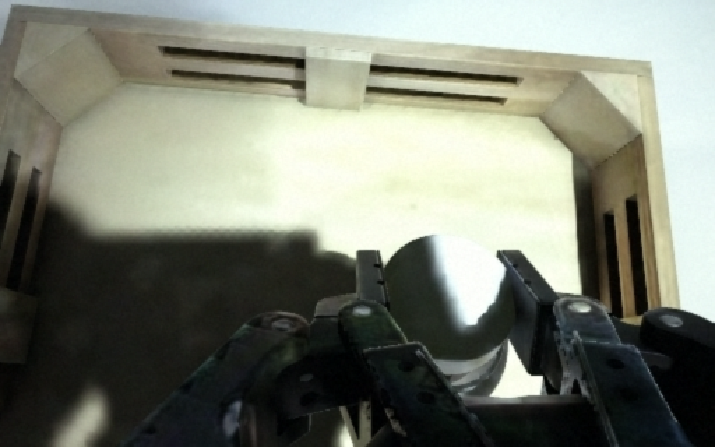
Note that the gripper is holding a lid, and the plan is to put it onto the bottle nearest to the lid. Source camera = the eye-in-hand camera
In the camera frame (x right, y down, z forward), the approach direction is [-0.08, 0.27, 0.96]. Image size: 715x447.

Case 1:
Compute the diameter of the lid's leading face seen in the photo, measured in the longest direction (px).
135 px

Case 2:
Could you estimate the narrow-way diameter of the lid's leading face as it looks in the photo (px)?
121 px

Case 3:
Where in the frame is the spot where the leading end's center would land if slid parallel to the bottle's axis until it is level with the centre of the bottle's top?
(435, 311)

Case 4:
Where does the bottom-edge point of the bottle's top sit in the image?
(454, 391)

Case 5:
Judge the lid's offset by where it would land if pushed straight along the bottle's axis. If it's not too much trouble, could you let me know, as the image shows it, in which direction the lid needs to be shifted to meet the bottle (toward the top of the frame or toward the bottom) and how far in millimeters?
Toward the bottom of the frame, 6.8 mm

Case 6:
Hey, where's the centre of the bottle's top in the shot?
(451, 333)

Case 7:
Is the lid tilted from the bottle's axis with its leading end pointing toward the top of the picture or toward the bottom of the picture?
down

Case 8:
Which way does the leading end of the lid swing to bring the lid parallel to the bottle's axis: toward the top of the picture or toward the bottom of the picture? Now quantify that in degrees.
up, 15°

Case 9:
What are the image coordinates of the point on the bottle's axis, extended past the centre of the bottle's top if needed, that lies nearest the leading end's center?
(458, 331)

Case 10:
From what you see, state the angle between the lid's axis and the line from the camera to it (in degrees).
24°

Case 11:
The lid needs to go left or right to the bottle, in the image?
Right

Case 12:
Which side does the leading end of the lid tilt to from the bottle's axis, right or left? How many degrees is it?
right, 3°

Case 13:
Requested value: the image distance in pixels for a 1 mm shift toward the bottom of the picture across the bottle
3.2

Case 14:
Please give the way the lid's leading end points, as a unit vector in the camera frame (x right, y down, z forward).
[-0.02, 0.52, 0.86]

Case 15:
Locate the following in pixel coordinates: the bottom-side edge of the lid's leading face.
(448, 374)

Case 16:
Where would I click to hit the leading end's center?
(441, 308)

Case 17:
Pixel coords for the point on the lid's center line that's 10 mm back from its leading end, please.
(447, 295)

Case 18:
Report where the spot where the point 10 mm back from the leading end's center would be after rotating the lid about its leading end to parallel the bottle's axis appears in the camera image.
(450, 304)
